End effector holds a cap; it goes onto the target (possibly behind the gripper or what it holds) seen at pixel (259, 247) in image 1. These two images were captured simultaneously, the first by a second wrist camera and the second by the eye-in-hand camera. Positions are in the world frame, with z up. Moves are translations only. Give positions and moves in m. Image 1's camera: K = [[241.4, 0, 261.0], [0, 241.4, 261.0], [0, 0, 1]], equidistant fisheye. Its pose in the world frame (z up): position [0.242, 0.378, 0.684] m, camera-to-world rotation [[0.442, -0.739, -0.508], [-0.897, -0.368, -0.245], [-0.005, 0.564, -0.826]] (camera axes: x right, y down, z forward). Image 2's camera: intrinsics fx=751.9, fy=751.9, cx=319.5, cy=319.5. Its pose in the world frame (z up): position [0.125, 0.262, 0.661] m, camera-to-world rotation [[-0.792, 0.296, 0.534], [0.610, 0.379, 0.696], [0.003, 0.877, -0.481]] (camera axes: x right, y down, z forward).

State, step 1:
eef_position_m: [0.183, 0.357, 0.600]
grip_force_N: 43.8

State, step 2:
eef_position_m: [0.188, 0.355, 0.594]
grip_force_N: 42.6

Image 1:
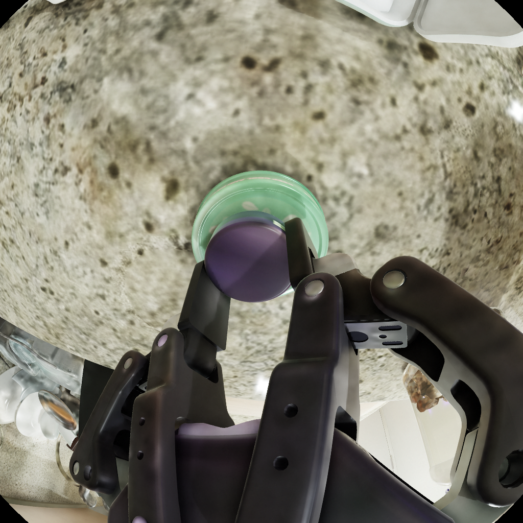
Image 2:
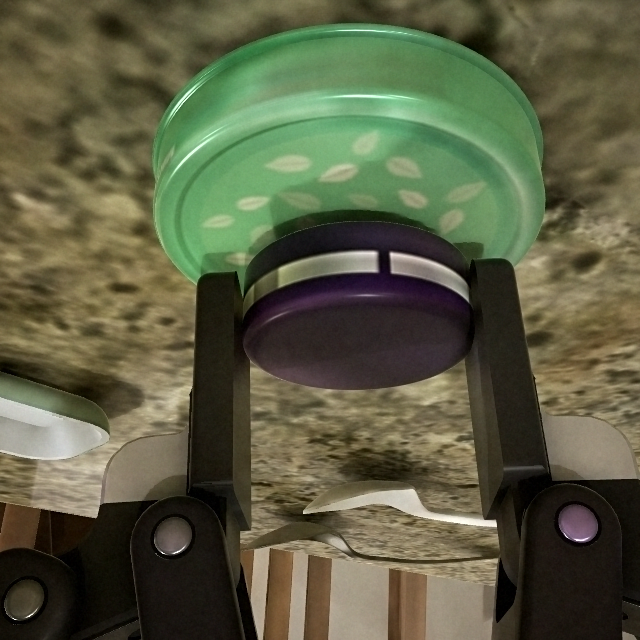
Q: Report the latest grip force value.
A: 42.6 N
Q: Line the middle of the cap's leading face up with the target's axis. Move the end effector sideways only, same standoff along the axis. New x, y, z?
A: [0.187, 0.351, 0.594]
